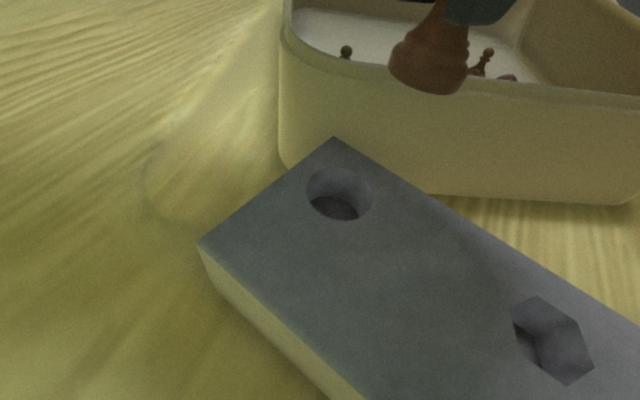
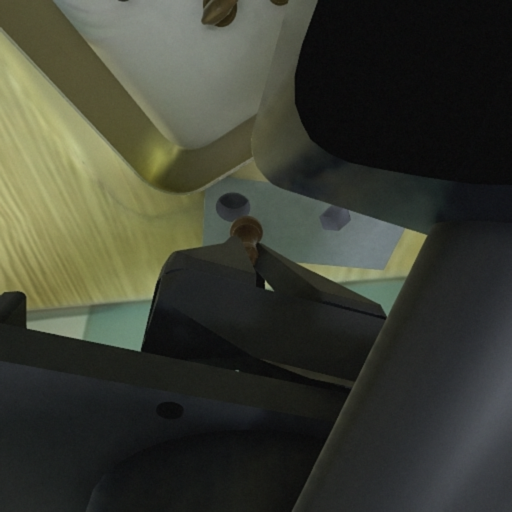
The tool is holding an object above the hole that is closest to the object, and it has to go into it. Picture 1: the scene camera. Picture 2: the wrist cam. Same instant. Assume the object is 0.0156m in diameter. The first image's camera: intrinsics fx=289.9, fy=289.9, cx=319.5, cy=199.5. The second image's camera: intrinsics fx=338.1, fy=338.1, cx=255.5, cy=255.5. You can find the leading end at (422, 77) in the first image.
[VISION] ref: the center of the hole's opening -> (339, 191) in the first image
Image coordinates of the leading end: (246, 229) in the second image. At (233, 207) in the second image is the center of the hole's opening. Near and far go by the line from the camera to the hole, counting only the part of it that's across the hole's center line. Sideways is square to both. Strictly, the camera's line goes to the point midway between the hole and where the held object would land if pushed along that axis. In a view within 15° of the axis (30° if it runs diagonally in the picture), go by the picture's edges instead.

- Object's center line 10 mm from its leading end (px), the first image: (446, 24)
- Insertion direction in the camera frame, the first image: [-0.14, 0.60, 0.79]
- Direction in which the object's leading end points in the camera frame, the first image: [-0.19, 0.68, 0.70]

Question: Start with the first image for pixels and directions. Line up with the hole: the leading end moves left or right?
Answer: Left

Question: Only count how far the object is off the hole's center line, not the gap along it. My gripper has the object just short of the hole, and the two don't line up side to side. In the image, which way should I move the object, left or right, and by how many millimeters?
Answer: Left, 8.7 mm
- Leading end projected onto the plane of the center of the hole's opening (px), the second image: (245, 193)

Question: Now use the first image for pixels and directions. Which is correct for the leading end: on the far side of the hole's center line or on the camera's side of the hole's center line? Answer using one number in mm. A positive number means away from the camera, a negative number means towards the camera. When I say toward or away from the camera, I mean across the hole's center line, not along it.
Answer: 7.6

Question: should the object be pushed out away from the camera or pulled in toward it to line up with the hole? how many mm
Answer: pulled in toward the camera, 7.6 mm
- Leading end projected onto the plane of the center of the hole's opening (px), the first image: (374, 184)

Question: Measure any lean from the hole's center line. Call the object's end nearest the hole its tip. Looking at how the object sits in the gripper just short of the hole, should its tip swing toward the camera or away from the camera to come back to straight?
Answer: Its tip should swing 8° away from the camera.

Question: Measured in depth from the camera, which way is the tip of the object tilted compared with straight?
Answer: Toward the camera
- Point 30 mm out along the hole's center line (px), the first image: (367, 102)
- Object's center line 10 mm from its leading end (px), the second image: (246, 240)
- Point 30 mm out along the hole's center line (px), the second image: (232, 239)
